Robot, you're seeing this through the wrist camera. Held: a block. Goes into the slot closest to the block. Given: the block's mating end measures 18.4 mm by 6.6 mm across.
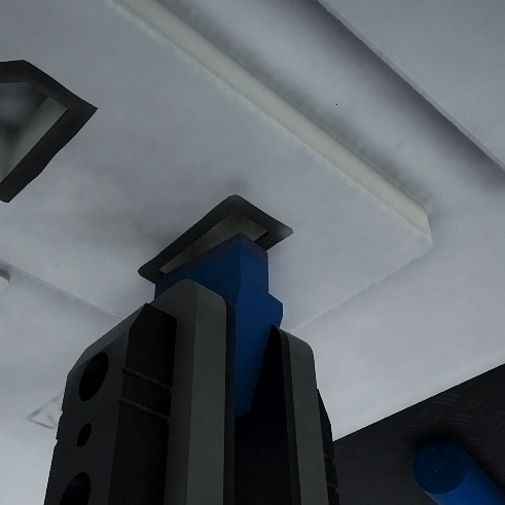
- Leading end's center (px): [210, 266]
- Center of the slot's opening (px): [211, 253]
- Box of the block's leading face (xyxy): [155, 231, 268, 297]
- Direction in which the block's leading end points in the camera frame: [0.03, -0.77, 0.64]
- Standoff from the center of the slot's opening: 1 mm
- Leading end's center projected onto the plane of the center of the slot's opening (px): [210, 260]
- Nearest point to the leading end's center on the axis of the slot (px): [211, 258]
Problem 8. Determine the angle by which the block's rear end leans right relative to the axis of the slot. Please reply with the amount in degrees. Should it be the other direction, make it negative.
-1
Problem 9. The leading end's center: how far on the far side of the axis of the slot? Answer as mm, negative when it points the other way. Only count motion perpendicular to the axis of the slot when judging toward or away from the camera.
2
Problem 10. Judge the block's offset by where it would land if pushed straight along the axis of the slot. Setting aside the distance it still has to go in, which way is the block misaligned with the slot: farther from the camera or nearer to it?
Farther
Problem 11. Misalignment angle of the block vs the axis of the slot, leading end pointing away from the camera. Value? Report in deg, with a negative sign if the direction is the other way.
-1
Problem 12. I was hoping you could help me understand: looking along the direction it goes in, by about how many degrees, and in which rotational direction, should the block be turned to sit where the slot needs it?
7° counterclockwise
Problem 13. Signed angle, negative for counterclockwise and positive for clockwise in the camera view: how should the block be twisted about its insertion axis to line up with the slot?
-7°
